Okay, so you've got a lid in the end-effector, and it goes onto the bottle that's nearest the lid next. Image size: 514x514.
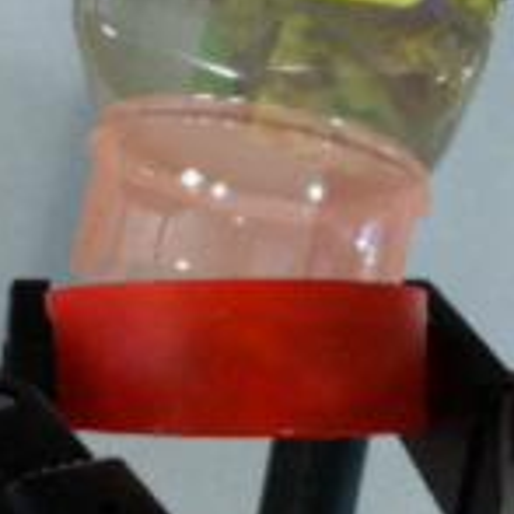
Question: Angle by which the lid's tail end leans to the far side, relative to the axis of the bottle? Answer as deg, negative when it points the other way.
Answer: 4

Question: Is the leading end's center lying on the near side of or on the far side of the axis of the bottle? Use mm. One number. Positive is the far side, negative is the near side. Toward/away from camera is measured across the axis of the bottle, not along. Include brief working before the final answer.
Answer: Leading end at (230, 293), bottle at (251, 183)
Gap along the axis ≈ 17.3 mm
Pushed straight on, it lands at (253, 182)
Its miss has a component of 1.0 px to the near side
Scale that way ≈ 1.63 px/mm
Offset = 1.0 / 1.63 = 0.6 mm
So: -0.6

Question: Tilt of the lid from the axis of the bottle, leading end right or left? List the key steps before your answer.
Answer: Leading end at (230, 293)
20 mm back along its center line: (231, 429)
If it were straight, that would be at (202, 425)
The difference has a component of 29.1 px right
At about 6.91 px/mm, that's 29.1 / 6.91 = 4.2 mm
Its tail end leans asin(4.2 / 20) = 12° that way, so its leading end points left
So: left
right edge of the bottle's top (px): (428, 216)
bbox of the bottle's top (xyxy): [84, 123, 431, 230]
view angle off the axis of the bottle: 76 degrees
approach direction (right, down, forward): [0.22, -0.97, 0.13]
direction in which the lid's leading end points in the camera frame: [0.00, -1.00, 0.09]
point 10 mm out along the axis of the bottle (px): (238, 246)
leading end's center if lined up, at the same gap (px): (228, 293)
